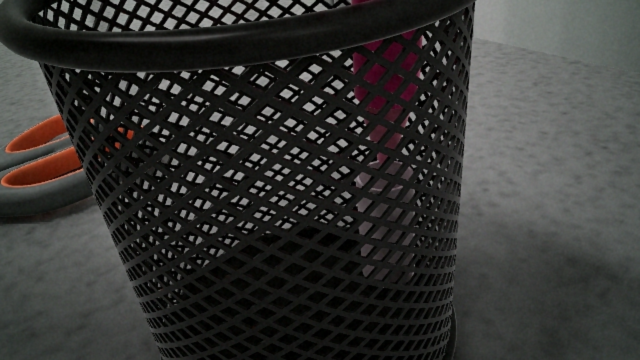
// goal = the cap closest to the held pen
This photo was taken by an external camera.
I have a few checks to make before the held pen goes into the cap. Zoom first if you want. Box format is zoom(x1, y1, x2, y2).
zoom(320, 70, 490, 240)
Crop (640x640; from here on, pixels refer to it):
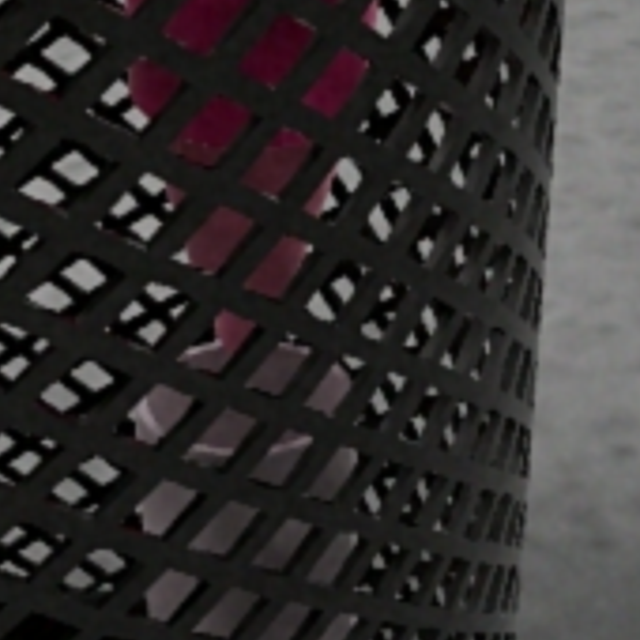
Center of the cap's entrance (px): [244, 394]
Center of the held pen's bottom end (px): [243, 347]
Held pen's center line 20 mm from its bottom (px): [248, 116]
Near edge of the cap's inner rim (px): [246, 449]
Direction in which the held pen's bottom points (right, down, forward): [0.07, 0.73, 0.68]
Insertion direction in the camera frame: [0.10, 0.84, 0.53]
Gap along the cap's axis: 4 mm
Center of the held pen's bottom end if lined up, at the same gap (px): [242, 348]
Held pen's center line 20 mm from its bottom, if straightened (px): [234, 90]
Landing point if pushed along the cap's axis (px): [245, 393]

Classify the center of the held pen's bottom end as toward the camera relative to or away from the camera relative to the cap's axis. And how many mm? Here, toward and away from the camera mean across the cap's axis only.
0 mm

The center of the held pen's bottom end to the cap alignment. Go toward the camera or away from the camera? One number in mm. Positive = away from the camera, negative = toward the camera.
0

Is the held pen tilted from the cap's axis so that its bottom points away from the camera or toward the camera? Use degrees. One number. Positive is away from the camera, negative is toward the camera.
10

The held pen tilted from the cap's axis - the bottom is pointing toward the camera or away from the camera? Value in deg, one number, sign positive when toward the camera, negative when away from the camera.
-10
